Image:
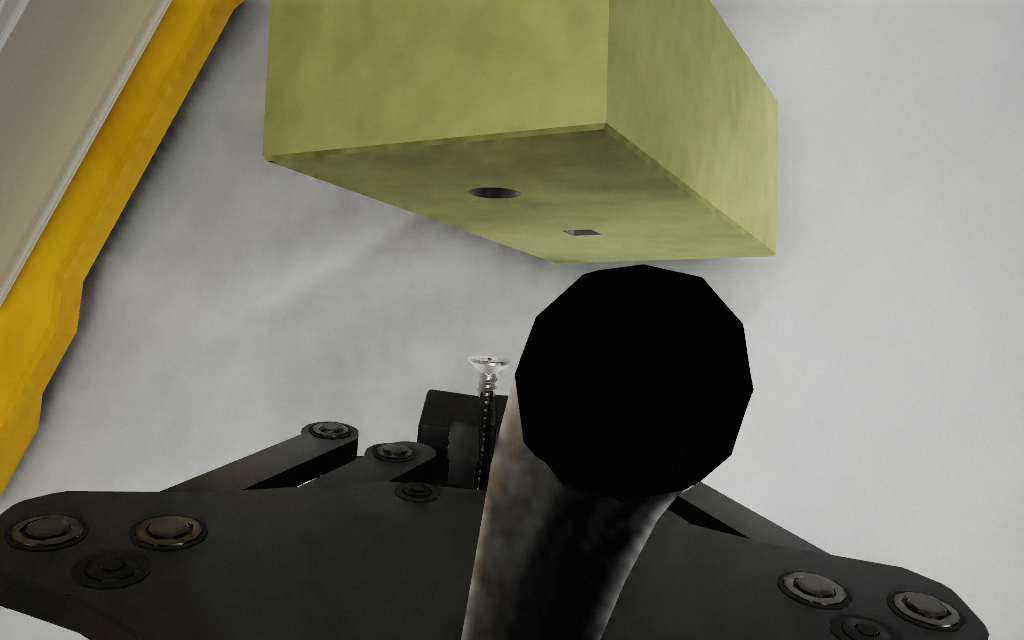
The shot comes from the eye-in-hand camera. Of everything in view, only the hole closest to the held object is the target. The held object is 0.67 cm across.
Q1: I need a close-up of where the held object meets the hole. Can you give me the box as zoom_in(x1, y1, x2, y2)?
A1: zoom_in(360, 120, 710, 470)
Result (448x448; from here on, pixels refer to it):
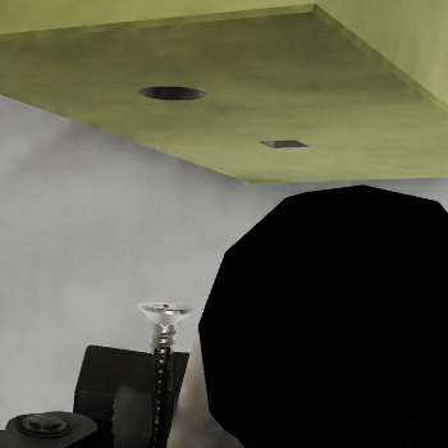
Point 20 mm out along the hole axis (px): (166, 250)
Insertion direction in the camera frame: [0.03, -1.00, 0.08]
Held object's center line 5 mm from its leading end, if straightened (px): (164, 346)

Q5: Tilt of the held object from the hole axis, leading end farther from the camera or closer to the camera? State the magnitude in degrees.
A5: Closer, 10°

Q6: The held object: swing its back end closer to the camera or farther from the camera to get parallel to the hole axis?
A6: Closer
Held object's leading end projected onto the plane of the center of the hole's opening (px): (173, 90)
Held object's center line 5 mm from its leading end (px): (161, 345)
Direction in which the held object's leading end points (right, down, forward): [0.10, -0.99, -0.09]
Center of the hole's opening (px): (172, 93)

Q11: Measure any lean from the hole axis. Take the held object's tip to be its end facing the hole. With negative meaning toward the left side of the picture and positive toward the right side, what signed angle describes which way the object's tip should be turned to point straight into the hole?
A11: -4°

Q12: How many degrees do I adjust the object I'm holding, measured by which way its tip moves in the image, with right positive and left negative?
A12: -4°

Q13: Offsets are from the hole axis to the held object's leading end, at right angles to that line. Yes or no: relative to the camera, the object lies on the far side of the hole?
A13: No

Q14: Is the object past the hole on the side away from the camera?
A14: No
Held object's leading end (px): (165, 305)
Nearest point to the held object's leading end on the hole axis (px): (164, 306)
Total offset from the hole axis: 2 mm
